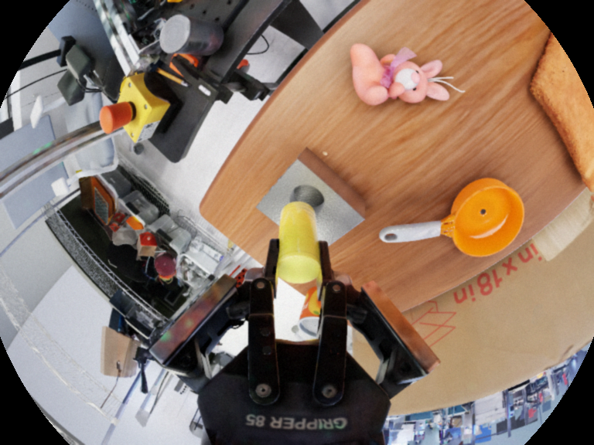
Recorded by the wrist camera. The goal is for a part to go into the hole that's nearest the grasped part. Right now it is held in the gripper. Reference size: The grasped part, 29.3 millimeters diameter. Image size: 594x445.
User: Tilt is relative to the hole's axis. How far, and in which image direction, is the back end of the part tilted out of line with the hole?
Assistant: 14.7° to the right
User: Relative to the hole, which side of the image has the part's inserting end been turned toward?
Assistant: Left
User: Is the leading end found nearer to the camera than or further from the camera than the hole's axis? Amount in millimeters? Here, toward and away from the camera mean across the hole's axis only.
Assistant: further, 6.5 mm
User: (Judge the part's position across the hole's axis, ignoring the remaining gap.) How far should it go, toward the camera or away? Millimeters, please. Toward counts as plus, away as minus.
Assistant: +6.5 mm
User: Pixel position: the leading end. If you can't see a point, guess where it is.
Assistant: [297, 215]
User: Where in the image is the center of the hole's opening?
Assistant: [306, 200]
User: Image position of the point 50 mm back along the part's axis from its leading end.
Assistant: [298, 259]
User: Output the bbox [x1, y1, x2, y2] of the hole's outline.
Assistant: [289, 184, 324, 215]
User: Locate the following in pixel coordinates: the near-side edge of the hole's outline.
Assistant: [313, 186]
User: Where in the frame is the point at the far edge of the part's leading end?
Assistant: [292, 227]
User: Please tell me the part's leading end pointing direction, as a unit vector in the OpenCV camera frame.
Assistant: [0.00, -0.62, 0.78]
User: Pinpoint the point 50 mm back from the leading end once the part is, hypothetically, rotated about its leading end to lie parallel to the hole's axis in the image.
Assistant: [279, 255]
